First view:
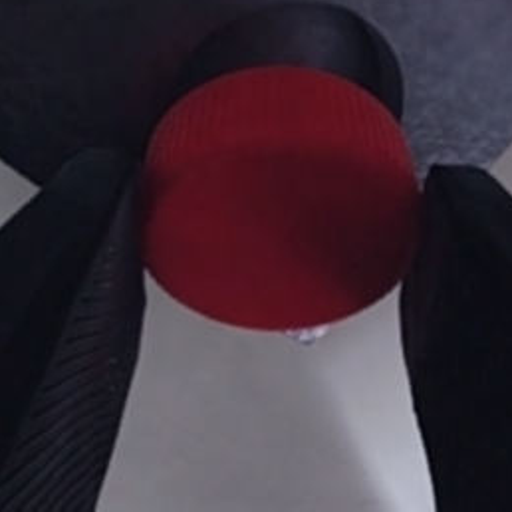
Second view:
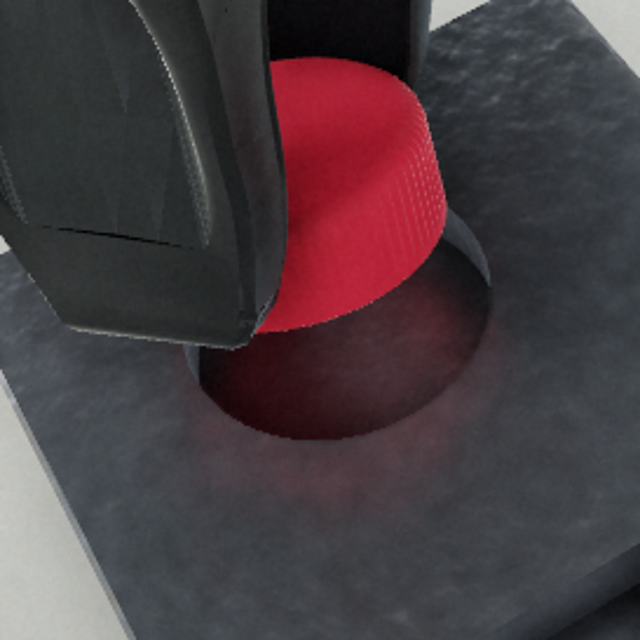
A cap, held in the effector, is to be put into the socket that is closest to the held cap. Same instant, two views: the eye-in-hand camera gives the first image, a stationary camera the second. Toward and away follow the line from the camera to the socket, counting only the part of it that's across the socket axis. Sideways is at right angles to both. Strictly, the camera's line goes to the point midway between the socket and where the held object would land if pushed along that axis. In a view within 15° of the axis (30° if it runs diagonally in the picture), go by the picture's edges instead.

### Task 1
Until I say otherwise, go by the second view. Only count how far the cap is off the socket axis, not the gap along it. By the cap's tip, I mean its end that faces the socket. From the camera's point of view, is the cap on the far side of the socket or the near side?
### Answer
The far side

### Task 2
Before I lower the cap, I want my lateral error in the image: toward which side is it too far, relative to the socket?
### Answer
The left.

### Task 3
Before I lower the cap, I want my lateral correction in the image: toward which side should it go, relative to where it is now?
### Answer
The right.

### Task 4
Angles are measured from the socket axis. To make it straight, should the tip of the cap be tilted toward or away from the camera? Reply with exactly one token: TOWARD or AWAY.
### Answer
AWAY

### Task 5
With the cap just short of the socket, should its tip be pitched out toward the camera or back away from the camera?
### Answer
Back away from the camera
